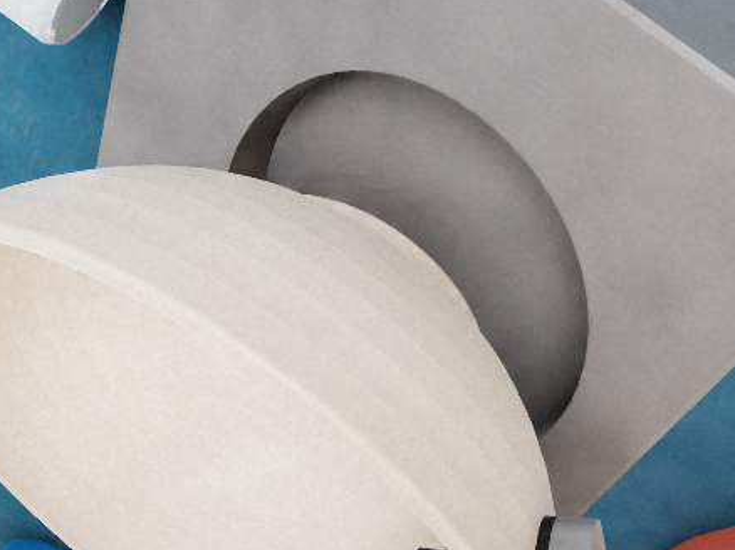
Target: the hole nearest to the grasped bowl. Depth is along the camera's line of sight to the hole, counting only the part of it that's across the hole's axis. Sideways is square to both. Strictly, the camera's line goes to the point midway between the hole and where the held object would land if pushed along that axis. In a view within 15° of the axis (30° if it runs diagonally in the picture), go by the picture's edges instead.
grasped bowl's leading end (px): [351, 311]
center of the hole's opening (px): [382, 283]
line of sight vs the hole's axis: 45 degrees
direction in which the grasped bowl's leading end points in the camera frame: [0.50, -0.65, 0.58]
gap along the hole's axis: 10 mm
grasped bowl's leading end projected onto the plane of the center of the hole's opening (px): [382, 289]
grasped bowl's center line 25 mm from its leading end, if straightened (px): [262, 373]
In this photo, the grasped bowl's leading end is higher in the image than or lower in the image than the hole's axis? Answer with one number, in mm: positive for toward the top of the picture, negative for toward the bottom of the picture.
-1
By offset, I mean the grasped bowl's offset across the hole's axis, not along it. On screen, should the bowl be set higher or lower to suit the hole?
higher
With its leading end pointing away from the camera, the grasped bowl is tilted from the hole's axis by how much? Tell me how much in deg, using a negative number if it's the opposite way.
-8
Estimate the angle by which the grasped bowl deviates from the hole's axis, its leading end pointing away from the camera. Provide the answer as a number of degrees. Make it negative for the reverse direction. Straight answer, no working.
-8
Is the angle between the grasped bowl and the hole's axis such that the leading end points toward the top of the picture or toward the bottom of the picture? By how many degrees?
14 degrees up
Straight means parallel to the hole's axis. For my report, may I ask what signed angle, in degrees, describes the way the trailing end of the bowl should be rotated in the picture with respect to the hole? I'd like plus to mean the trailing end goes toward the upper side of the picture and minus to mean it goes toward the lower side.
+14°
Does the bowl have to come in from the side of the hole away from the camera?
Yes
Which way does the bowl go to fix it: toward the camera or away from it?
Toward the camera, 1 mm.
